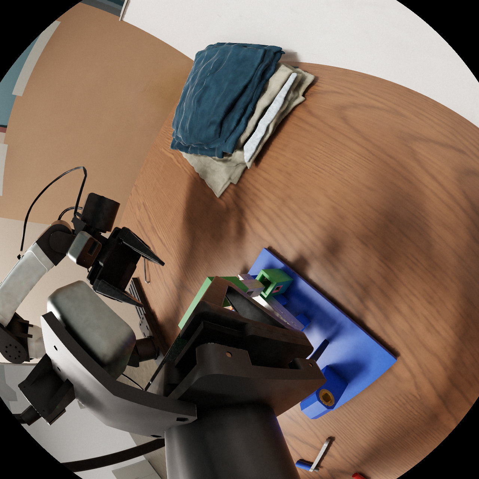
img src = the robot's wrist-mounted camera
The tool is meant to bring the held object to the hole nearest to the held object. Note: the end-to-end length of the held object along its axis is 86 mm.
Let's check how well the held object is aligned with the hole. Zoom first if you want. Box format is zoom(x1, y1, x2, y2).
zoom(210, 220, 310, 320)
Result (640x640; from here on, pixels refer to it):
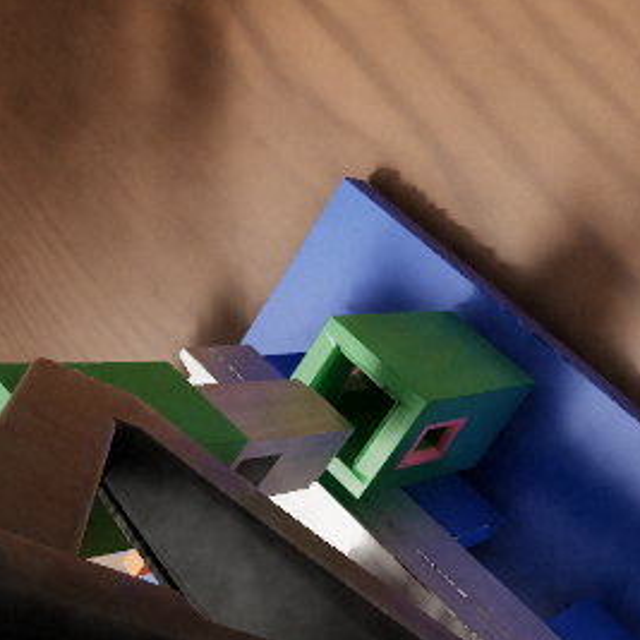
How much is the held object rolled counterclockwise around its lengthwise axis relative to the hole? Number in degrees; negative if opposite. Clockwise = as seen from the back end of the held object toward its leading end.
0
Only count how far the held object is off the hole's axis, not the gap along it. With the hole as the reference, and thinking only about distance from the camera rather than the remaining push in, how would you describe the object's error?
Closer to the camera than the target
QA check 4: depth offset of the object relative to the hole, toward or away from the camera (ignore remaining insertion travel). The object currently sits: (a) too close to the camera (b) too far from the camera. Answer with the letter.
a
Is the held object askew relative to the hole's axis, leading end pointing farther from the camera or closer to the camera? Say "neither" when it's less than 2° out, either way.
Farther
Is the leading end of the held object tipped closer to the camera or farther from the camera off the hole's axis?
Farther
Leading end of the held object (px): (317, 431)
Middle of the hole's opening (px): (344, 407)
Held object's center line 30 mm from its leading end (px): (229, 443)
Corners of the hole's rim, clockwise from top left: (337, 346), (398, 401), (351, 468), (293, 412)
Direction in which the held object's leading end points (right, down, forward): [0.55, 0.14, 0.82]
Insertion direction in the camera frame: [0.62, 0.10, 0.78]
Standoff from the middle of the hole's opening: 12.9 mm
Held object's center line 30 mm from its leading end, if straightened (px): (215, 448)
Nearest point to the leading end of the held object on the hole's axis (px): (306, 413)
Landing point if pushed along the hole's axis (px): (355, 425)
